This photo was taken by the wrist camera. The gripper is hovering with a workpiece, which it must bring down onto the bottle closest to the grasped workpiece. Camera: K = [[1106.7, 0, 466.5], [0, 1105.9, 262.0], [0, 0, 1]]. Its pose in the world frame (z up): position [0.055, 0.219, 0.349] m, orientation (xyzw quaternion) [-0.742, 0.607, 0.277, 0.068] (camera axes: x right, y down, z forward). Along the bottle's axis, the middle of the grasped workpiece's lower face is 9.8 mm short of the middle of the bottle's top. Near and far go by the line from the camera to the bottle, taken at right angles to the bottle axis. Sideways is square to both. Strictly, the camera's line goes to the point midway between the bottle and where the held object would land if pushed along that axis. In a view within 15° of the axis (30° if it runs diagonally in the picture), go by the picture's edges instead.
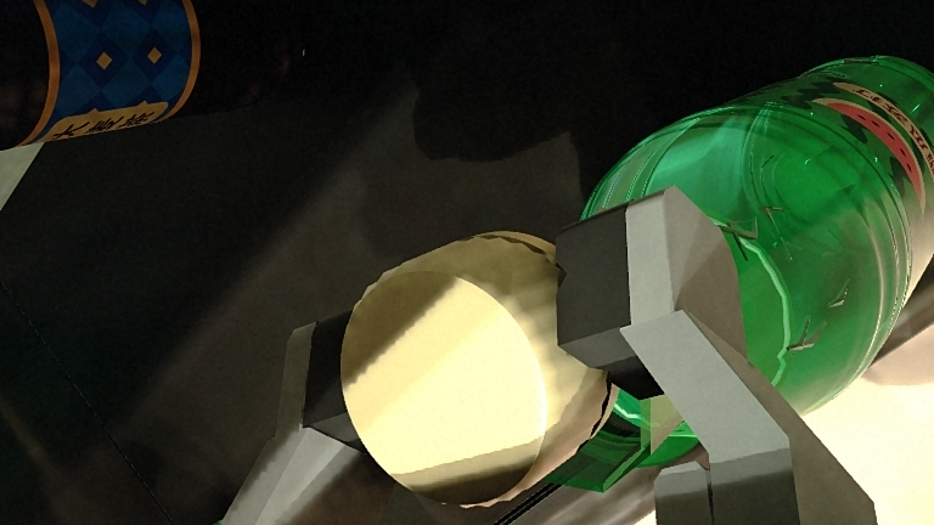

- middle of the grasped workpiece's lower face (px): (513, 347)
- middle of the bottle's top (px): (568, 407)
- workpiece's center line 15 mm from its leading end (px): (452, 380)
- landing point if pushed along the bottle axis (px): (546, 325)
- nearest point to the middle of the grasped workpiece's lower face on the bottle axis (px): (537, 433)
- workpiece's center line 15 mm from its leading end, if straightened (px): (454, 385)

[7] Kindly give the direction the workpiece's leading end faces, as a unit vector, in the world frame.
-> [-0.03, -0.03, -1.00]

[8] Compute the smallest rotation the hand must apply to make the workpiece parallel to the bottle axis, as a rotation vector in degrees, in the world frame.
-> [2, -2, 0]

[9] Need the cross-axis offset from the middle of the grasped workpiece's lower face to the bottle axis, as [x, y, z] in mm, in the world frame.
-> [-10.8, -5.1, 0.0]

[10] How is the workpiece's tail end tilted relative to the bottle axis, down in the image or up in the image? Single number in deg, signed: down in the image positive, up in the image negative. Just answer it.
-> -2.3

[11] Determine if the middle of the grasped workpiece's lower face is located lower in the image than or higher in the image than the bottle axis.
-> higher

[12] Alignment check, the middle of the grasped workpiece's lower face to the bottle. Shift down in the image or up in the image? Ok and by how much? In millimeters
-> down, 11 mm

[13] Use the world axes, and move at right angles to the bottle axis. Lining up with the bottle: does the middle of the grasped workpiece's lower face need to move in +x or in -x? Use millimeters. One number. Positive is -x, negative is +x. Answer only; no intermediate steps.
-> 11
